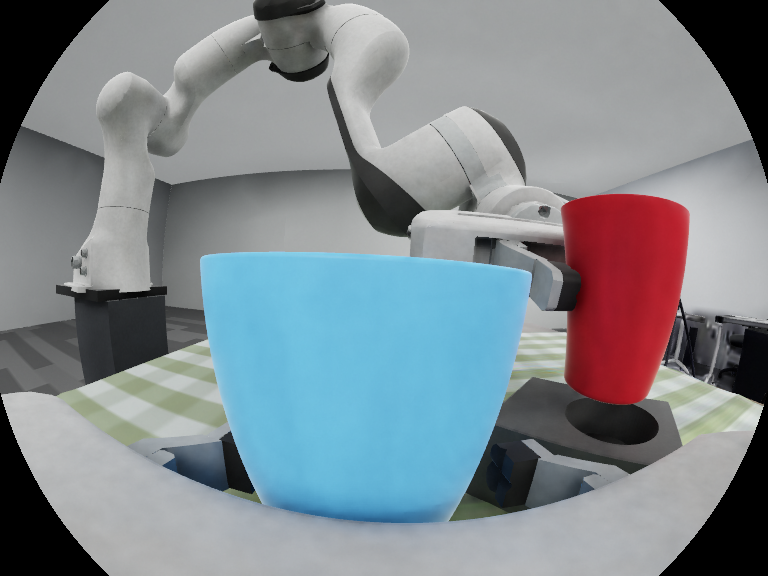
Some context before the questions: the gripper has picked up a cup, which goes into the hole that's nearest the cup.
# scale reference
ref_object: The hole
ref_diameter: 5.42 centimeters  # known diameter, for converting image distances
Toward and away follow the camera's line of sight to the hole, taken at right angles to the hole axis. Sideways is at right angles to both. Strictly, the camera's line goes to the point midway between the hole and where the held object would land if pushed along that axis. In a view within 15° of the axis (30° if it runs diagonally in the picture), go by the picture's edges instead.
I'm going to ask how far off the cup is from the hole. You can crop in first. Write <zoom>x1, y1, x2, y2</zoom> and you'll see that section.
<zoom>408, 216, 768, 576</zoom>
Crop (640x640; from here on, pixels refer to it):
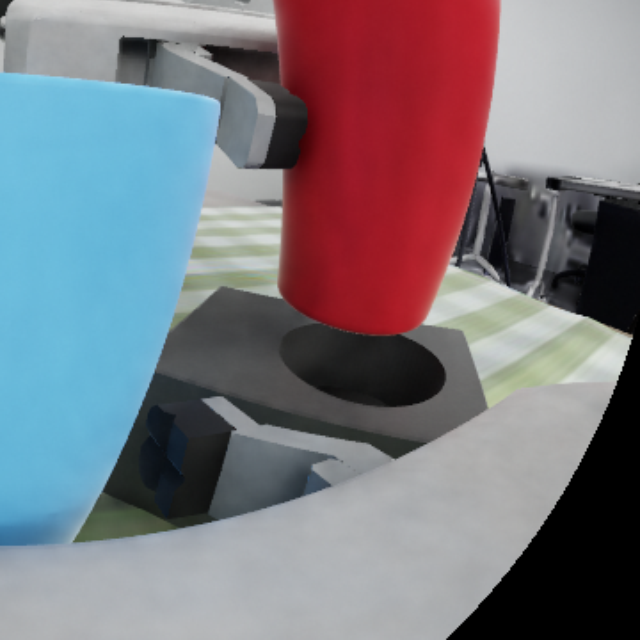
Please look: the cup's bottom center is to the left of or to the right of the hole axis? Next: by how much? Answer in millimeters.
left, 8.4 mm
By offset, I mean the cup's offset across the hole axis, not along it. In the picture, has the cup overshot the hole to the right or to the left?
It has overshot to the left.
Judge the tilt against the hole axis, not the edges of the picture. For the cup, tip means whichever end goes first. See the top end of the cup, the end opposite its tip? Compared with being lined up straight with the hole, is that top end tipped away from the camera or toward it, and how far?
Toward the camera, 2 degrees.
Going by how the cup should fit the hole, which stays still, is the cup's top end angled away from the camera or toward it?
The top end is angled 2 degrees toward the camera.
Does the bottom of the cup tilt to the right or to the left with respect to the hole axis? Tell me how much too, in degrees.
left, 2°
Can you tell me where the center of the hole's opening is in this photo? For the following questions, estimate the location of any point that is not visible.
(363, 358)
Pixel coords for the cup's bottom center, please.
(351, 300)
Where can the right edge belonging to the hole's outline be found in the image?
(445, 375)
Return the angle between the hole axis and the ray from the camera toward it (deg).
67°
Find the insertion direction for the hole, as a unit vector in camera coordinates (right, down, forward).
[-0.05, 1.00, 0.05]
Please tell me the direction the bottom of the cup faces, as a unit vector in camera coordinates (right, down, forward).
[-0.04, 0.99, 0.10]
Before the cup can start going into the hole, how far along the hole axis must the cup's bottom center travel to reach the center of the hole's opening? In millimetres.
16.4 mm
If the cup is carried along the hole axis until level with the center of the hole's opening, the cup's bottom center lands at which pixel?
(337, 354)
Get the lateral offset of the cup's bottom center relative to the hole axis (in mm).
8.6 mm
